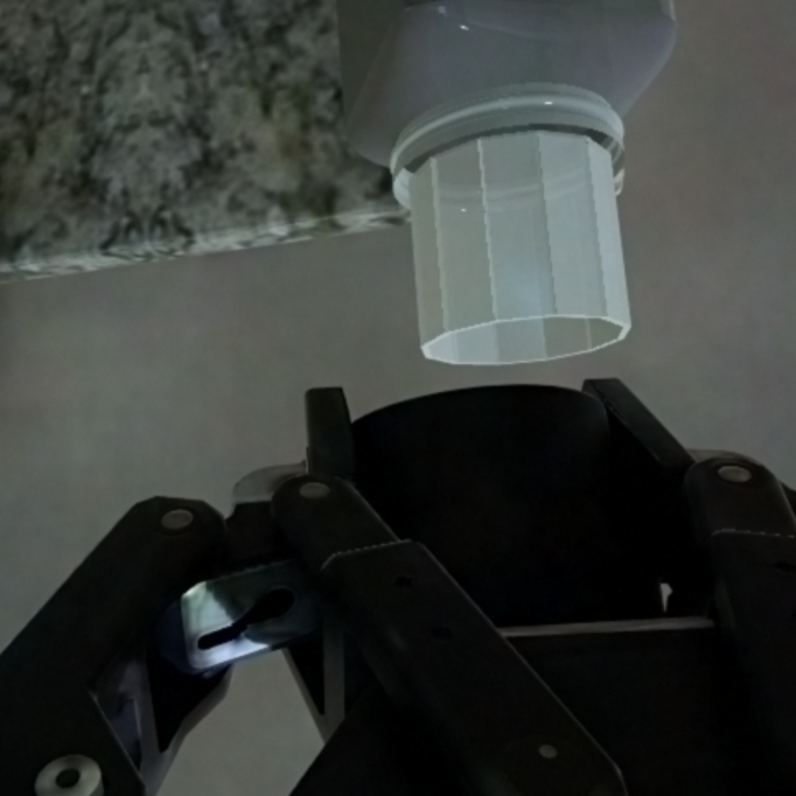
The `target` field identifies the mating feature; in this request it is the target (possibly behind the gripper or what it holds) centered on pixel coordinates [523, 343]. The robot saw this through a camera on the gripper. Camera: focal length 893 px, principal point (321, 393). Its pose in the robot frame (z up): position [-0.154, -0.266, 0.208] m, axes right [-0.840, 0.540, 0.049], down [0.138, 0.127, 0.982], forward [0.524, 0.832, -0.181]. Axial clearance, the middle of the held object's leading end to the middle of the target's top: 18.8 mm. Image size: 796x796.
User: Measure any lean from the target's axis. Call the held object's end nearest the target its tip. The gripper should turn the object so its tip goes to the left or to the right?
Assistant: So the tip goes to the right.
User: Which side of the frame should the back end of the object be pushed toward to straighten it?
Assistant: Left
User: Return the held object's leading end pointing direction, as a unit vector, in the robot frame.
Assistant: [0.10, 0.10, -0.99]
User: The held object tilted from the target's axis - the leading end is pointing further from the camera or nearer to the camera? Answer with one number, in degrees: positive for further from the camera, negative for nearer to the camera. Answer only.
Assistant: 8
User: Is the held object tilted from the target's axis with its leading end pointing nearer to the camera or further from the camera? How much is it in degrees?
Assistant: Further, 8°
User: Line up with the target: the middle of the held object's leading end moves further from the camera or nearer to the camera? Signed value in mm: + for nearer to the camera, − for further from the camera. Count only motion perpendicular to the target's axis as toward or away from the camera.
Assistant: -20.3
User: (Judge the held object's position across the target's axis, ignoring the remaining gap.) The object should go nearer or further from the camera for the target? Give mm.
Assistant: Further, 20.3 mm.
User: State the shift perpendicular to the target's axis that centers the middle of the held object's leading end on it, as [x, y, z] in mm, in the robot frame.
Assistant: [-3.5, 23.0, 0.0]
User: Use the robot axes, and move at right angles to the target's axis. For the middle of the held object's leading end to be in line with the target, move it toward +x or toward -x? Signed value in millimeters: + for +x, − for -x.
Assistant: -3.5
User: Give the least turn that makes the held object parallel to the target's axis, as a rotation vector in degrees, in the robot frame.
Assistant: [-6, 6, 0]
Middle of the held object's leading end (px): (468, 426)
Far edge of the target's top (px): (522, 363)
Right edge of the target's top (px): (631, 333)
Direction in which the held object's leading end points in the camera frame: [-0.08, -0.95, 0.32]
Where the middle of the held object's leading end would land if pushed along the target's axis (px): (460, 324)
